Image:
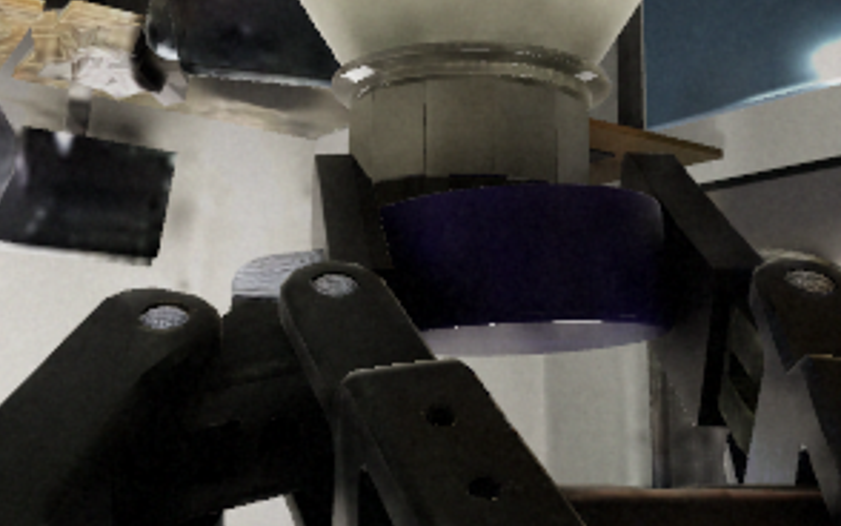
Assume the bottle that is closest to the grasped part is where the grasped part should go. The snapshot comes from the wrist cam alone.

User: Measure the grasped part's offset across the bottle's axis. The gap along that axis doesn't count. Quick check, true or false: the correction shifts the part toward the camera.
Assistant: False

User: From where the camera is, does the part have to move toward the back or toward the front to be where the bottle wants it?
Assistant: back

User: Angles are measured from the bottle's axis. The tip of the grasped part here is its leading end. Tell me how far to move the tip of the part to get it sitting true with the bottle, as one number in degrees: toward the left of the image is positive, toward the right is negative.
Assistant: -5°

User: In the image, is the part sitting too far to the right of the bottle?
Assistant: Yes

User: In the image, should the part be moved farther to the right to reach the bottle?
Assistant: No

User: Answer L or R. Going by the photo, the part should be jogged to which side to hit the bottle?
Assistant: L
